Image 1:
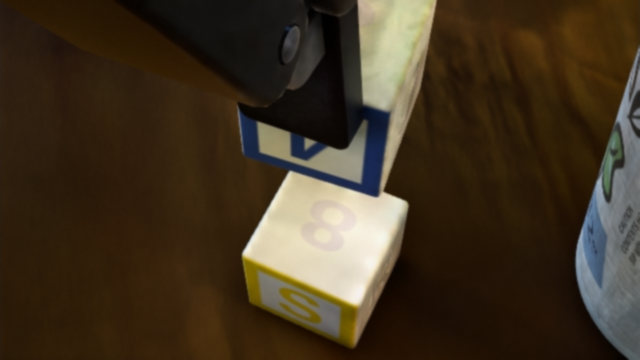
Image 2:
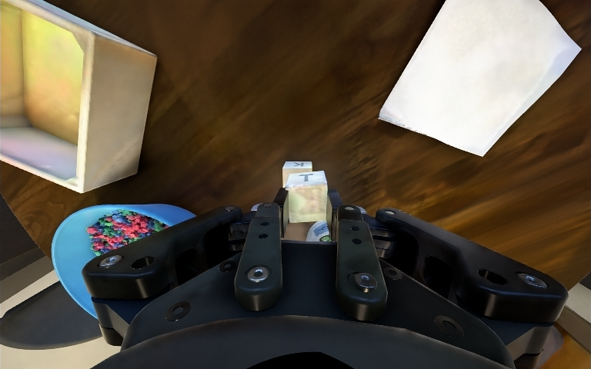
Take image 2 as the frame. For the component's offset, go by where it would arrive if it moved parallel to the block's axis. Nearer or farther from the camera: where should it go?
farther
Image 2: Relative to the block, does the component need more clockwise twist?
Yes.
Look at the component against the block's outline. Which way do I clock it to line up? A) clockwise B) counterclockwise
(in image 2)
A
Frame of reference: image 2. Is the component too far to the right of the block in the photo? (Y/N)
Y
